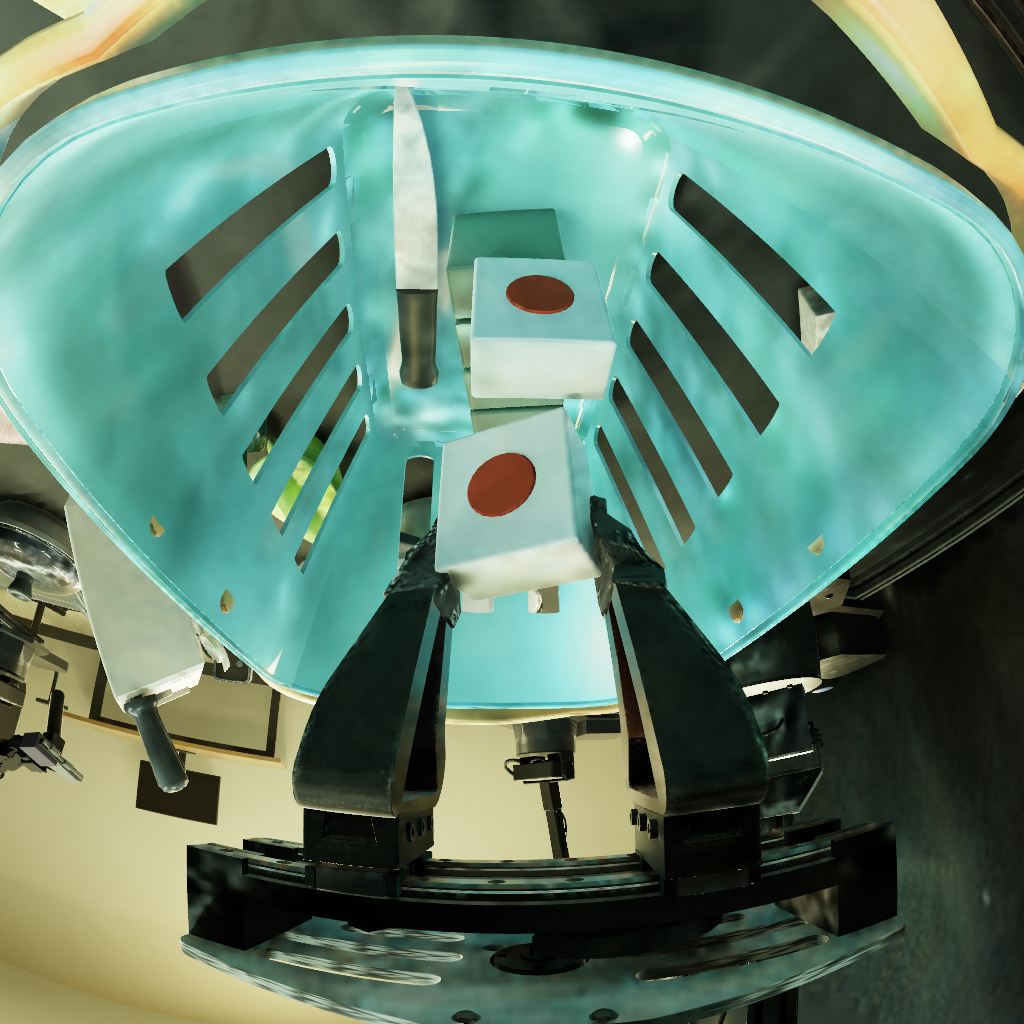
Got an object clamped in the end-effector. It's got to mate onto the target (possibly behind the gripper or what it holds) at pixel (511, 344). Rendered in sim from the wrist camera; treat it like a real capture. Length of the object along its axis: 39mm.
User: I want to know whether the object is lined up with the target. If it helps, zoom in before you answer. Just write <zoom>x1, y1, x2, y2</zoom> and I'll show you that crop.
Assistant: <zoom>350, 230, 700, 580</zoom>
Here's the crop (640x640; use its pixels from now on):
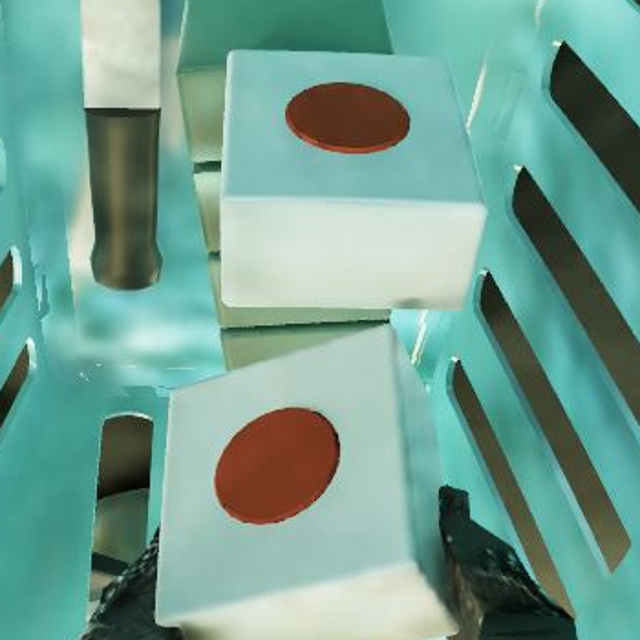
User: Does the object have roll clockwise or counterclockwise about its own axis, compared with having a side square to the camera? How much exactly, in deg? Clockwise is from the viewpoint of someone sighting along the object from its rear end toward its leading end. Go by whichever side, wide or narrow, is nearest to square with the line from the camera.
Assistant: 22° counterclockwise
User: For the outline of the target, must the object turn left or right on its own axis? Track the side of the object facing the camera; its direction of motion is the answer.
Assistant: Right
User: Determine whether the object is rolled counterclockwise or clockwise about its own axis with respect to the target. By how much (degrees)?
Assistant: 20° counterclockwise
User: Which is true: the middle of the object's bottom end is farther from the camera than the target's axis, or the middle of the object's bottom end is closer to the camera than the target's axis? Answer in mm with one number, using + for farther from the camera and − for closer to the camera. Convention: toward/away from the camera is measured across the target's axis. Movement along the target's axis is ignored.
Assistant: -0.6
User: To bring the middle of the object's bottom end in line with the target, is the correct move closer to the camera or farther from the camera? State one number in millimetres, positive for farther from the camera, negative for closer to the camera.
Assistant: +0.6
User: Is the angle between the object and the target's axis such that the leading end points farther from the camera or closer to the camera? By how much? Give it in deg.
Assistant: 1° farther
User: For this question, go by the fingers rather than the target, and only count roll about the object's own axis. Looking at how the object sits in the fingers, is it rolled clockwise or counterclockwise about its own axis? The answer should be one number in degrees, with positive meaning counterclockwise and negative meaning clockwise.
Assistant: +19
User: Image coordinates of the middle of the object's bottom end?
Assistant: [303, 395]
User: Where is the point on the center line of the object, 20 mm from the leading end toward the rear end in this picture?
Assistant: [306, 506]
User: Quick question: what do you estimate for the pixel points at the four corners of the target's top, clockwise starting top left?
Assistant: [190, 172], [396, 160], [394, 244], [204, 255]
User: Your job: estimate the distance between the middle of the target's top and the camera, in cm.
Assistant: 17.7 cm
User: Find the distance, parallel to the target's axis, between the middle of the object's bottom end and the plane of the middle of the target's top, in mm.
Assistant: 44.3 mm
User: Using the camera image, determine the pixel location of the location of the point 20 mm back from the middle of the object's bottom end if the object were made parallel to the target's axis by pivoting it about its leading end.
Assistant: [307, 507]
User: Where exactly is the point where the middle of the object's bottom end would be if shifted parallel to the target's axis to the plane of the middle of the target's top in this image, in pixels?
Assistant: [296, 206]
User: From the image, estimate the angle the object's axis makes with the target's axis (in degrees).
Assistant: 1
